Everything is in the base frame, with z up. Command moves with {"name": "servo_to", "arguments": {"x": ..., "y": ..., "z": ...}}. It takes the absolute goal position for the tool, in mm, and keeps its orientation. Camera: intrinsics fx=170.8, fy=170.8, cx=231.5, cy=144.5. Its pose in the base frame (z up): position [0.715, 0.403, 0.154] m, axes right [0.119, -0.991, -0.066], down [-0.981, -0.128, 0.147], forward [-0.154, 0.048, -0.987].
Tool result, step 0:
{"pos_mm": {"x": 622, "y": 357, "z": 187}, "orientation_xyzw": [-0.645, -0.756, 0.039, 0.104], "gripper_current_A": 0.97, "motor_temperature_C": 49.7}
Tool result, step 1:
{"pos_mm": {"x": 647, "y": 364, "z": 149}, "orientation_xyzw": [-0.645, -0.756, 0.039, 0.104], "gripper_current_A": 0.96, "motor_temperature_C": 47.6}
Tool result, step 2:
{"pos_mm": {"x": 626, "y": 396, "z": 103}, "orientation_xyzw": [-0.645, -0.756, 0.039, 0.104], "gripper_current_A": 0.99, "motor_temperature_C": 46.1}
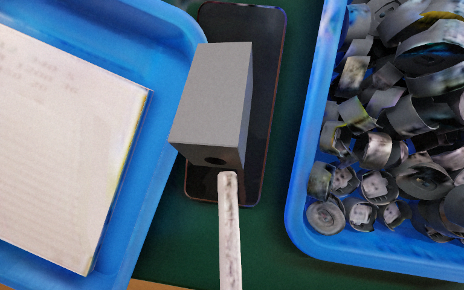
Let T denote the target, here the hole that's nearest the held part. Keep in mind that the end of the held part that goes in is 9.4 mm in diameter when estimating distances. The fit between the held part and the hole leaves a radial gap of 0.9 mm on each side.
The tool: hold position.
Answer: {"name": "servo_to", "arguments": {"x": 626, "y": 396, "z": 103}}

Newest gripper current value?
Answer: 0.99 A
